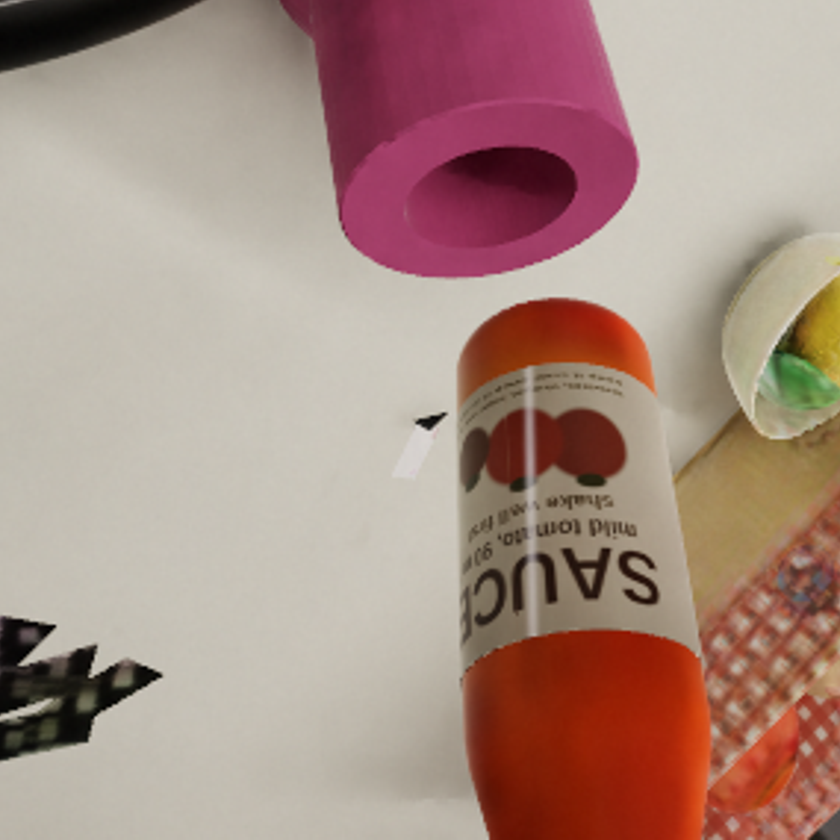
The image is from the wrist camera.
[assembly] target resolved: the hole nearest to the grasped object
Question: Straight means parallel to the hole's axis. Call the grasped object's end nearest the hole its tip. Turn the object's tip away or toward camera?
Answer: toward
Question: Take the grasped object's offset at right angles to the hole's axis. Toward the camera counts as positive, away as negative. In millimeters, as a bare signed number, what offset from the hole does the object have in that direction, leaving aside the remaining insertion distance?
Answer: 10.2
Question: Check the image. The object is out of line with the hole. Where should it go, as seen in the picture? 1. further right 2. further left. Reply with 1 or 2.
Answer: 2
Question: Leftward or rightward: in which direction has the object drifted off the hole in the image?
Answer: Rightward
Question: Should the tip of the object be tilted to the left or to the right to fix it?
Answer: The tip should be tilted to the left.
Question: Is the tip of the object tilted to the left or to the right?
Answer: The tip is tilted to the right.
